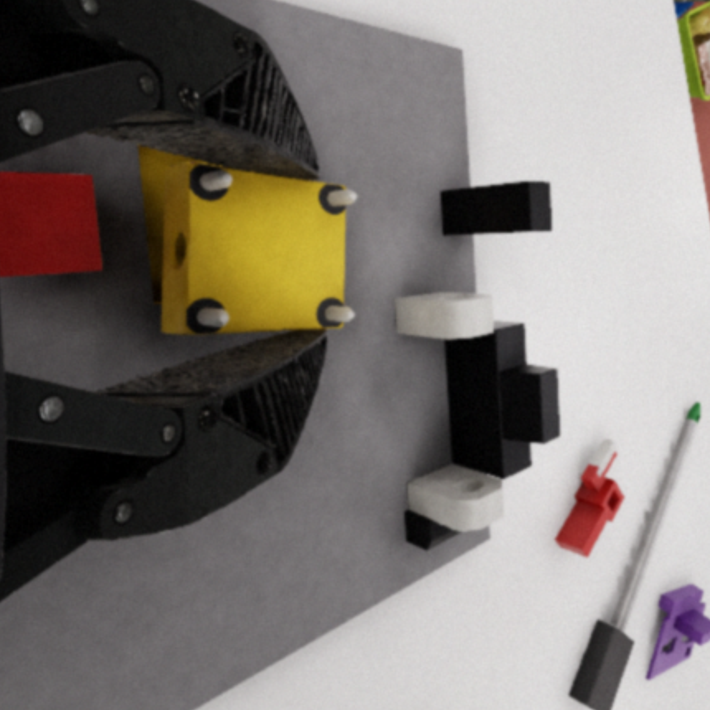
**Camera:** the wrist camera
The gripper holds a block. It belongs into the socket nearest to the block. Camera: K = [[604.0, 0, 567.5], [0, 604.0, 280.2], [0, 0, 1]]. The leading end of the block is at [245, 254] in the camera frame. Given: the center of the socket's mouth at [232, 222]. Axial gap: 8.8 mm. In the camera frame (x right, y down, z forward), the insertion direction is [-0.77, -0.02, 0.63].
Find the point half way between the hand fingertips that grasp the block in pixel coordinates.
[314, 254]

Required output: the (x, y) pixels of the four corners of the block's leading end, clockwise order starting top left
[163, 168], [317, 190], [314, 324], [159, 331]

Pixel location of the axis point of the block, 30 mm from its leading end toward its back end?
[293, 252]

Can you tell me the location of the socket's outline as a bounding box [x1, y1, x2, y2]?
[135, 140, 310, 306]

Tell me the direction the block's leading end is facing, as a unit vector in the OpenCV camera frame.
[-0.78, -0.01, 0.62]

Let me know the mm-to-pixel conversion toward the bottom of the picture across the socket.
3.2

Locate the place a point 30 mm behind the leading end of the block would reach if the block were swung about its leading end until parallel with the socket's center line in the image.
[292, 253]

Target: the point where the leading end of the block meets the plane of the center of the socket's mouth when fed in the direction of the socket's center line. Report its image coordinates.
[233, 254]

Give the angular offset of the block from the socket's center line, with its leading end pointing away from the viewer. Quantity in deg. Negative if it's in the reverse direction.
-1

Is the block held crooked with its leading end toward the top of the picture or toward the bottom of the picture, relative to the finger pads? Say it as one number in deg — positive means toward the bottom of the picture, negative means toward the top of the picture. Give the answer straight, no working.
0

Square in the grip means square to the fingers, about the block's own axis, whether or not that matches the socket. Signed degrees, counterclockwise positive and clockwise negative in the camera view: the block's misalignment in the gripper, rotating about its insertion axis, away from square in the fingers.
-4°

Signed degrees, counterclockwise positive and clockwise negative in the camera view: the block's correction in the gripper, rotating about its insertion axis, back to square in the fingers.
4°

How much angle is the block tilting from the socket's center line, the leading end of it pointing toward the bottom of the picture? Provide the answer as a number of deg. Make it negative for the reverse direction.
1

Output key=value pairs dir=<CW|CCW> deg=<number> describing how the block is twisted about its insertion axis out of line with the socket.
dir=CW deg=6
